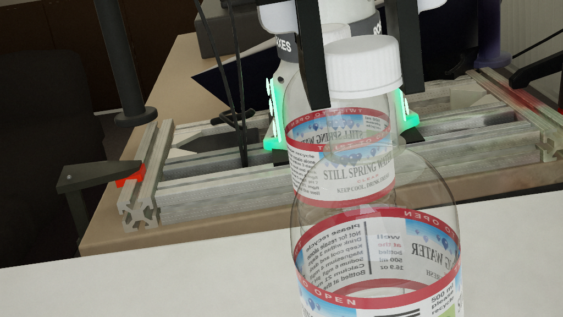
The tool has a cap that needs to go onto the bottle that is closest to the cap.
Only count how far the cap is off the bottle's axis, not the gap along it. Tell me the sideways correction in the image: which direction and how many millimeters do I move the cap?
Left, 1.5 mm

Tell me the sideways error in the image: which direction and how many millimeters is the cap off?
Right, 1.5 mm

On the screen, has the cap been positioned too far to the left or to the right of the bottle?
It has been positioned too far to the right.
